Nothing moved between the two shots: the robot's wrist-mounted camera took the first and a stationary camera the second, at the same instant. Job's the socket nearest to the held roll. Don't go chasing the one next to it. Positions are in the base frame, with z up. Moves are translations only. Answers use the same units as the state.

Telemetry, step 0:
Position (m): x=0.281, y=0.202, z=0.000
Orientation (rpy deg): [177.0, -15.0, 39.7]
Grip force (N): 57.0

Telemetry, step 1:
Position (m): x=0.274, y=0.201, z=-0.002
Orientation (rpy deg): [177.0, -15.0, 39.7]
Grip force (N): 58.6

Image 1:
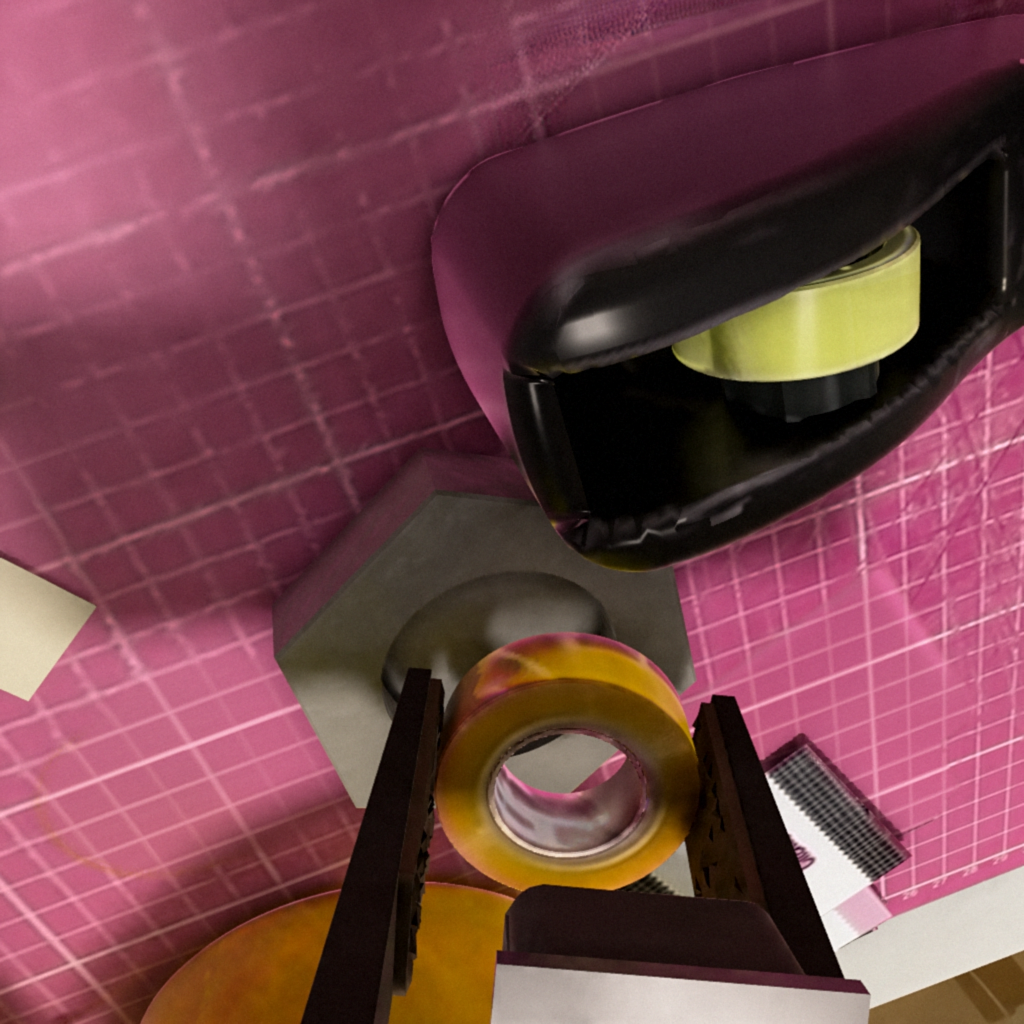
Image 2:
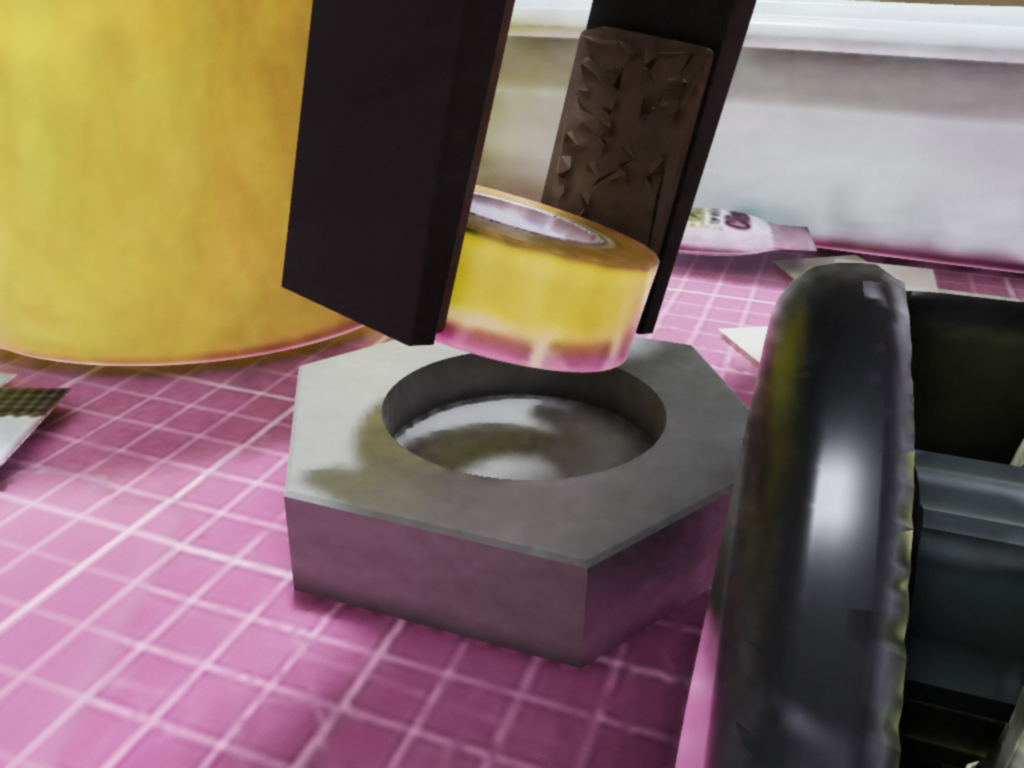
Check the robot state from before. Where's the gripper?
x=0.274, y=0.201, z=-0.002
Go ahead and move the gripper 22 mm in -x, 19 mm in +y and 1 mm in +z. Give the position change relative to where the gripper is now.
x=-0.022, y=0.019, z=0.001
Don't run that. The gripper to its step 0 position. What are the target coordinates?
x=0.281, y=0.202, z=0.000
